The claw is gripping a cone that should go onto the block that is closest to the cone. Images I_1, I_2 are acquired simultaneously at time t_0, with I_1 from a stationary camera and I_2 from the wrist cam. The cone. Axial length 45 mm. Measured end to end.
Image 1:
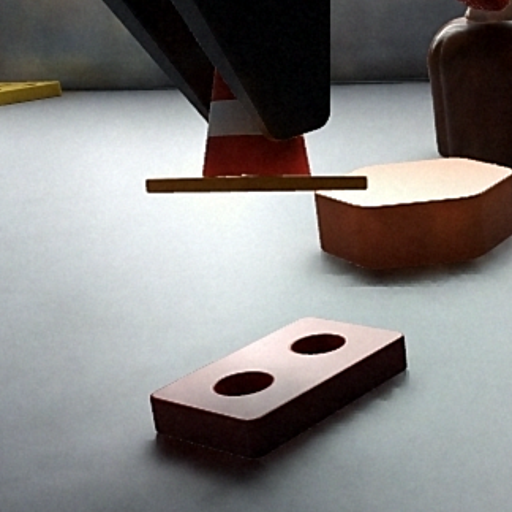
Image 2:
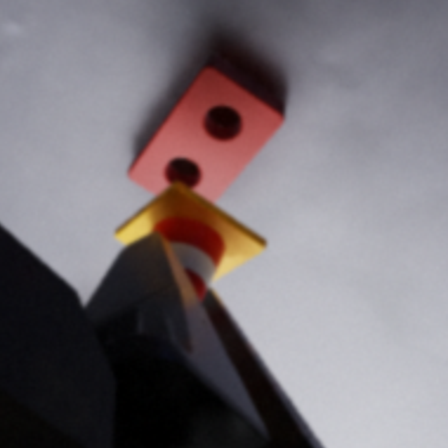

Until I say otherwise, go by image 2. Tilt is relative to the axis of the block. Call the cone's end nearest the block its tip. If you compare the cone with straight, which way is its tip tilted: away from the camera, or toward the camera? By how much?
Toward the camera, 14 degrees

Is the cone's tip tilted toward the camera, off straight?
Yes.

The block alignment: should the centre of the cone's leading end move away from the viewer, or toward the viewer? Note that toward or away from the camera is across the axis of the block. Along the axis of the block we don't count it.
toward

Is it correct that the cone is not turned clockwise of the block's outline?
No
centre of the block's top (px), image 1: (281, 362)
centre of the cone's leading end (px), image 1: (257, 191)
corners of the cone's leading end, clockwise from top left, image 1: (143, 193), (266, 191), (370, 190), (245, 192)
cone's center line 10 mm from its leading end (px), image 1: (255, 133)
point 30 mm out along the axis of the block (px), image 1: (258, 198)
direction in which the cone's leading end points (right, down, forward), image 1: [0.01, 0.99, 0.15]
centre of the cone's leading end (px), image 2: (190, 234)
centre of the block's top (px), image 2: (202, 149)
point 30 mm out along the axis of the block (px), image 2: (183, 213)
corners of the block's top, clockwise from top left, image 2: (205, 62), (287, 118), (199, 223), (125, 177)
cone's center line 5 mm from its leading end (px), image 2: (185, 250)
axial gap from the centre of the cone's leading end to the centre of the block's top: 29.5 mm
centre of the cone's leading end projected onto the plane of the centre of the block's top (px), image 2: (207, 171)
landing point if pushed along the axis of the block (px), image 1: (279, 349)
